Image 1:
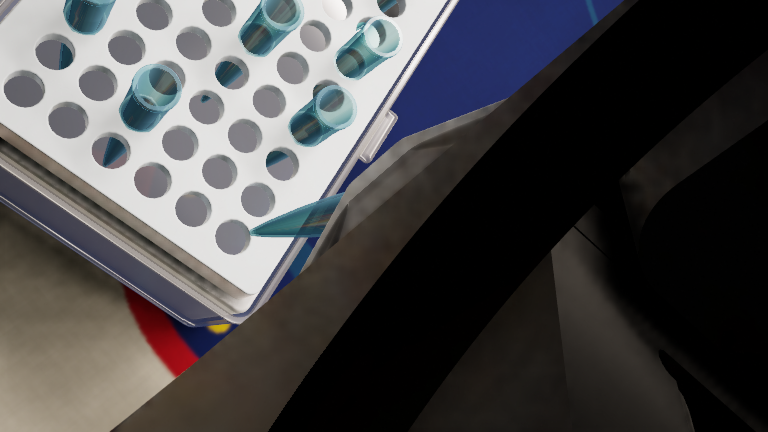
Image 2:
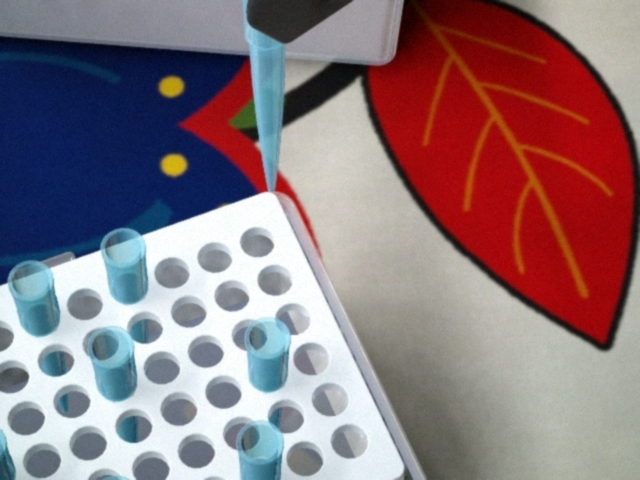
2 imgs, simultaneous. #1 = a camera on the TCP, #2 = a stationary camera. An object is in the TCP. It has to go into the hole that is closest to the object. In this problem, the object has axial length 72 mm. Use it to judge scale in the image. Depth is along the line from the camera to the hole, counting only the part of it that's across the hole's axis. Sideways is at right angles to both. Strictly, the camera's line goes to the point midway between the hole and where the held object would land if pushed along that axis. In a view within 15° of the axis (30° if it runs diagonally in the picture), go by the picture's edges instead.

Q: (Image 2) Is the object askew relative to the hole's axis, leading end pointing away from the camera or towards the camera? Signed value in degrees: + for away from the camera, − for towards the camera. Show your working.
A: Leading end at (271, 190)
50 mm back along its center line: (267, 40)
If it were straight, that would be at (272, 60)
The difference has a component of 21.2 px away from the camera
At about 4.27 px/mm, that's 21.2 / 4.27 = 5.0 mm
Its back end leans asin(5.0 / 50) = 6° that way, so its leading end points towards the camera
So: -6

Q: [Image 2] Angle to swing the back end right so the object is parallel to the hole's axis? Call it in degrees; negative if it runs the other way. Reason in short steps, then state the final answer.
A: Leading end at (271, 190)
50 mm back along its center line: (267, 40)
If it were straight, that would be at (272, 60)
The difference has a component of 4.7 px left
At about 5.16 px/mm, that's 4.7 / 5.16 = 0.9 mm
Its back end leans asin(0.9 / 50) = 1° that way, so its leading end points right
So: 1

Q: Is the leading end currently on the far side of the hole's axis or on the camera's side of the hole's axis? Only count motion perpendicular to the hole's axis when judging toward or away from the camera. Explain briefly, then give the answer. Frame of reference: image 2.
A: Image 2: leading end at (271, 190), hole at (257, 241)
Image 1: leading end at (252, 232), hole at (233, 237)
Let g be the gap along the axis, d the offset away from image 2's camera, and s the offset to the right in image 2
s ≈ 3.1 mm
In image 2 it looks 11.3 mm out along the axis: 0.47 g + 0.88 d - 0.01 s = 11.3
In image 1 it looks 1.0 mm across the axis (down is positive): 1.0 d + 0.09 s = 1.0
Solving: g = 22.8 mm, d = 0.7 mm
So: far side
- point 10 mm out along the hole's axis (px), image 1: (245, 230)
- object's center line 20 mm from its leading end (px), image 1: (292, 224)
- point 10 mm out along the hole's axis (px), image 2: (257, 220)
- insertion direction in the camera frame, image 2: [-0.03, 0.47, 0.88]
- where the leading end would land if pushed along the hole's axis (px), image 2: (271, 239)
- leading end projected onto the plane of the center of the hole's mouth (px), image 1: (223, 247)

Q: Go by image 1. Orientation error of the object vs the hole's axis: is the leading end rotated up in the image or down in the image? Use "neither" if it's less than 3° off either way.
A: up
